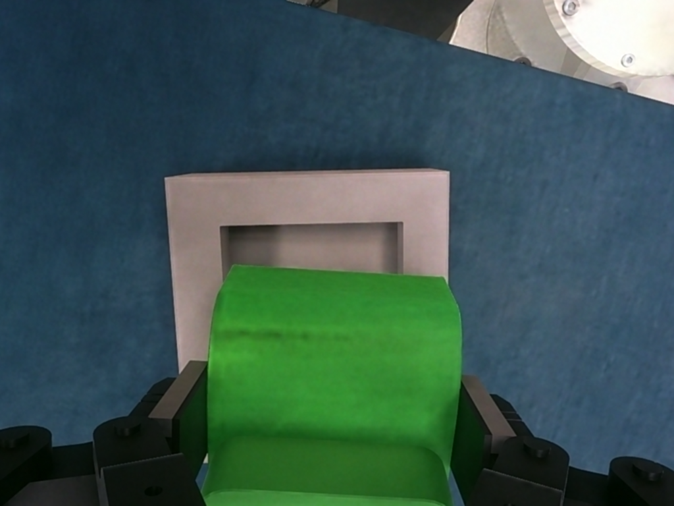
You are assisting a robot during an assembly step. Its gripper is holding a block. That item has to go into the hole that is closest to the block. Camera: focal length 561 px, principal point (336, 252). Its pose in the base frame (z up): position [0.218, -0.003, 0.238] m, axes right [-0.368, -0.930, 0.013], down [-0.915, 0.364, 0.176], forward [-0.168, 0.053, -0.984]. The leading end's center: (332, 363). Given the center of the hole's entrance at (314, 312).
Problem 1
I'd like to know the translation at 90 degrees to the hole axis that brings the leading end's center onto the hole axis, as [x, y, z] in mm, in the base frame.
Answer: [9.5, 3.4, 0.0]
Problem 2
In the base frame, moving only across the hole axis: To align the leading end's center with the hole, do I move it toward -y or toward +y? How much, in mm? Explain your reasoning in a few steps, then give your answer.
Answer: Move to the right ≈ -7.0 mm, along [-0.40, -0.91, 0.00]
Move away from the viewer ≈ -7.3 mm, along [-0.91, 0.40, 0.00]
y: -7.0 × -0.91 + -7.3 × 0.4 = 3.4 mm
So: +y, 3.4 mm
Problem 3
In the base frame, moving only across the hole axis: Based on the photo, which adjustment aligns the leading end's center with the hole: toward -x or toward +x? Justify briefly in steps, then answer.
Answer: Move to the right ≈ -7.0 mm, along [-0.40, -0.91, 0.00]
Move away from the viewer ≈ -7.3 mm, along [-0.91, 0.40, 0.00]
x: -7.0 × -0.4 + -7.3 × -0.91 = 9.4 mm
So: +x
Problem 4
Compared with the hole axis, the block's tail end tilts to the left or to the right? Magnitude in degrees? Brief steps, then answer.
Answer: Leading end at (332, 363)
50 mm back along its center line: (329, 474)
If it were straight, that would be at (334, 446)
The difference has a component of 3.5 px to the left
At about 4.42 px/mm, that's 3.5 / 4.42 = 0.8 mm
Its tail end leans asin(0.8 / 50) = 1° that way, so its leading end points to the right
So: left, 1°
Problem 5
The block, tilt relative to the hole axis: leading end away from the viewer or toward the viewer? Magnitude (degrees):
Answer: toward, 8°
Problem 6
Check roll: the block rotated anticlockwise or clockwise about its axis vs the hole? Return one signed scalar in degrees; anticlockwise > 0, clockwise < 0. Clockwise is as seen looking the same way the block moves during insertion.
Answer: -5
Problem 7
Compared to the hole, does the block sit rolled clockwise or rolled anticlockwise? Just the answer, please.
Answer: clockwise
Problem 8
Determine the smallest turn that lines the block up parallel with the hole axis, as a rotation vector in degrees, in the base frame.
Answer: [4, 7, 0]
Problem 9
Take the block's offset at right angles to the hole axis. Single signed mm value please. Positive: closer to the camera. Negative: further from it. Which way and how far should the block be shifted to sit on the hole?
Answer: 7.3
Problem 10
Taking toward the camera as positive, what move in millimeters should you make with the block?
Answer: 7.3 mm
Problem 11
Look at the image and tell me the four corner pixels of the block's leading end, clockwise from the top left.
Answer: (232, 263), (444, 276), (422, 452), (232, 442)
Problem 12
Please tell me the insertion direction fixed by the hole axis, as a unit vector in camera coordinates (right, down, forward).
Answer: [-0.01, -0.18, 0.98]
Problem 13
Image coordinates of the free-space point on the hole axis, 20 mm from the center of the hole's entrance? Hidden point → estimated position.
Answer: (312, 329)
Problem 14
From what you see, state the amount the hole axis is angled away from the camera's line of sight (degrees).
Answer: 16°
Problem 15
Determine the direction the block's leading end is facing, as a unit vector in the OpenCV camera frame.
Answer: [0.01, -0.32, 0.95]
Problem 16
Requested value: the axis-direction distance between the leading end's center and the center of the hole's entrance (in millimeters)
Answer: 31.3 mm
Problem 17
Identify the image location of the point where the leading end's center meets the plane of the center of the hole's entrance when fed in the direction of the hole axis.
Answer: (332, 332)
